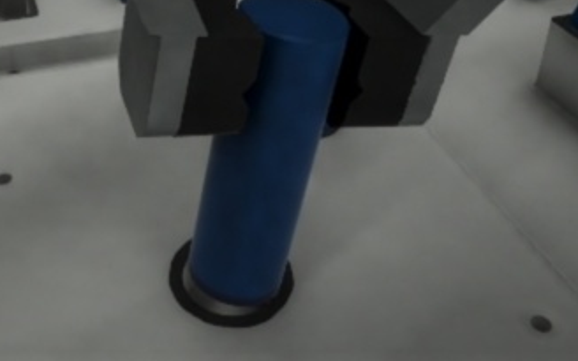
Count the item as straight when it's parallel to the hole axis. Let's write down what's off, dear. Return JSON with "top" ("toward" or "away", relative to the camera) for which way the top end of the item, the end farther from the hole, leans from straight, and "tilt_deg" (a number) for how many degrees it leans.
{"top": "away", "tilt_deg": 3.1}
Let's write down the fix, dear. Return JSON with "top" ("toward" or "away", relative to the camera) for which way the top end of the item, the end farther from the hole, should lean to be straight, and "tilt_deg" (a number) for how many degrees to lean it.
{"top": "toward", "tilt_deg": 3.1}
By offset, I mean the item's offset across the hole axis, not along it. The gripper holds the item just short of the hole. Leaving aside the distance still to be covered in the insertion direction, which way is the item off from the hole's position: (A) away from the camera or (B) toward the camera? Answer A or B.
B
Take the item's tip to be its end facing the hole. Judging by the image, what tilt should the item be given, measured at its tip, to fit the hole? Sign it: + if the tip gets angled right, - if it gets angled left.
8.6°
